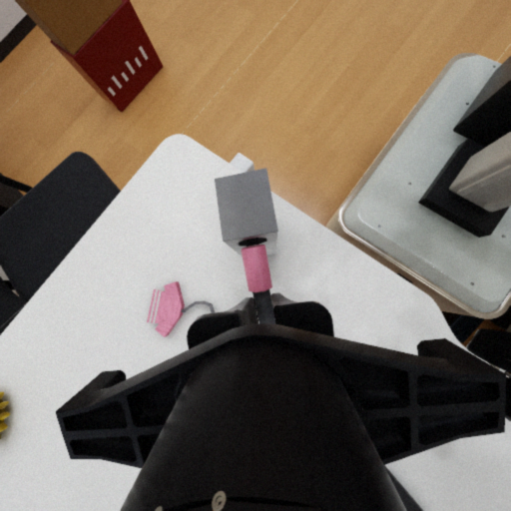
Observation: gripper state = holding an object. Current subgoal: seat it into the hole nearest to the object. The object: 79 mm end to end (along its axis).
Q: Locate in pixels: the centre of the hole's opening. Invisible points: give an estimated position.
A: (252,242)
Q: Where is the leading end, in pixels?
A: (253,246)
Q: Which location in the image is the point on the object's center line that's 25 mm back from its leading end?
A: (258,276)
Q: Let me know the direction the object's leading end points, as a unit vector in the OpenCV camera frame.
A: [-0.18, -0.98, -0.12]
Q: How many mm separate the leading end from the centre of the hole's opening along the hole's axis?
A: 4 mm
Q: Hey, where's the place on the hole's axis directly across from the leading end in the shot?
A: (253,247)
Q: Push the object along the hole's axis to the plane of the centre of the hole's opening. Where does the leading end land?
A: (252,240)
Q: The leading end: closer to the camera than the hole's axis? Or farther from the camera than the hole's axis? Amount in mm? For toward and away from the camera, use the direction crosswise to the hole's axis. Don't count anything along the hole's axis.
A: Unclear from this view: somewhere between 14 mm closer and 1 mm farther. A closer look or another angle would help.
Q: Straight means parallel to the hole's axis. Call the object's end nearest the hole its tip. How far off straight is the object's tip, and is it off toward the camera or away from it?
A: 16°, toward the camera
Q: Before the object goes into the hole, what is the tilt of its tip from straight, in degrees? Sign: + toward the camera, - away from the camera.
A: +16°
